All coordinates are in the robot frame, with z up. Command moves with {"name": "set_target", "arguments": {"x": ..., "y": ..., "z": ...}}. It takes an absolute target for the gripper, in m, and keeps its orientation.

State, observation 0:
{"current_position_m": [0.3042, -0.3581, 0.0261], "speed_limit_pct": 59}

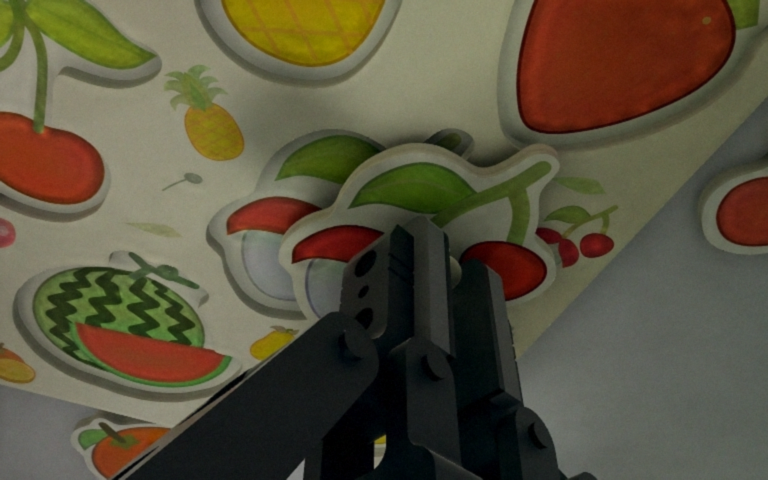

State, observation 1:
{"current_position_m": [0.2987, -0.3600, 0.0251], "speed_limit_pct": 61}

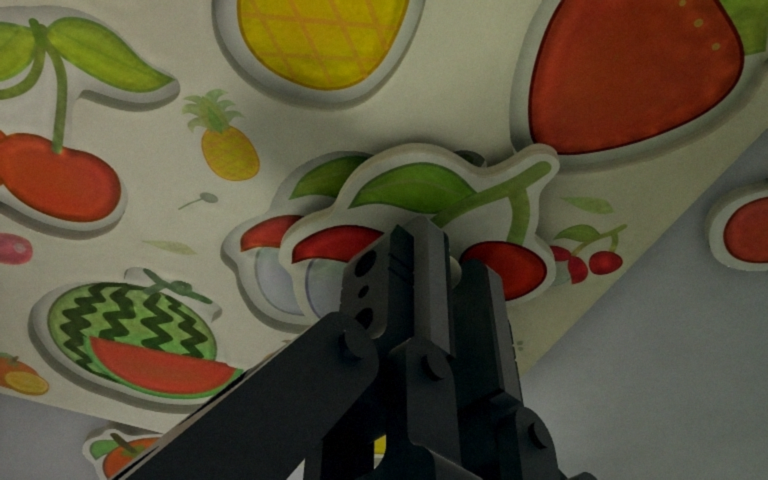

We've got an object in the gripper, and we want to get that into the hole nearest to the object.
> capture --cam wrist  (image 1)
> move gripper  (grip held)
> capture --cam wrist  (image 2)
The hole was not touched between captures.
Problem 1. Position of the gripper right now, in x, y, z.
[0.2987, -0.3600, 0.0251]
